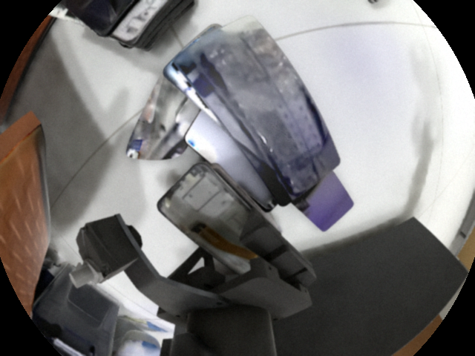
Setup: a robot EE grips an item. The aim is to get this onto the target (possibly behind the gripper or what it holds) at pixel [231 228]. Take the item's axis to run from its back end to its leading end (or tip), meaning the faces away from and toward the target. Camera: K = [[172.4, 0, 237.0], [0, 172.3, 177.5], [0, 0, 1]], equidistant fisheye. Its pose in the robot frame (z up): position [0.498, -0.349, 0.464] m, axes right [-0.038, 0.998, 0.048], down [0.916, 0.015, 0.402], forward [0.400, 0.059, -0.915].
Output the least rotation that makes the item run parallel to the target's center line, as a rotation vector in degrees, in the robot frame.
[-4, 4, 0]
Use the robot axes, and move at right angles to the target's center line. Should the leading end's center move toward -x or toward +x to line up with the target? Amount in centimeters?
+x, 0.4 cm
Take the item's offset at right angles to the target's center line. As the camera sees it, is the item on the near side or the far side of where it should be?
the near side
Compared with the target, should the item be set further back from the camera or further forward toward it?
Further back
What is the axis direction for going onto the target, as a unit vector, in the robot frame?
[0.00, 0.00, -1.00]
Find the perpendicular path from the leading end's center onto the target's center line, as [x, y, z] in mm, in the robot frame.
[4.2, 0.6, 0.0]
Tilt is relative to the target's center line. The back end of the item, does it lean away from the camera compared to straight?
No
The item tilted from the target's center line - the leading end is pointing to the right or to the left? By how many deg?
Right, 4 degrees
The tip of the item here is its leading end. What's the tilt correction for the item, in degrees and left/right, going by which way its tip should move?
4° left
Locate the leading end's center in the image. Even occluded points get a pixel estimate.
(231,234)
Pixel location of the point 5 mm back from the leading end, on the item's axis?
(231,237)
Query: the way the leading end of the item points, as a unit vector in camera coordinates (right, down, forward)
[0.02, -0.34, 0.94]
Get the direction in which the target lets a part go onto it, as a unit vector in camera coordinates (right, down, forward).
[-0.05, -0.40, 0.91]
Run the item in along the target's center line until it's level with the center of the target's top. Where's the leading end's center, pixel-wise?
(231,225)
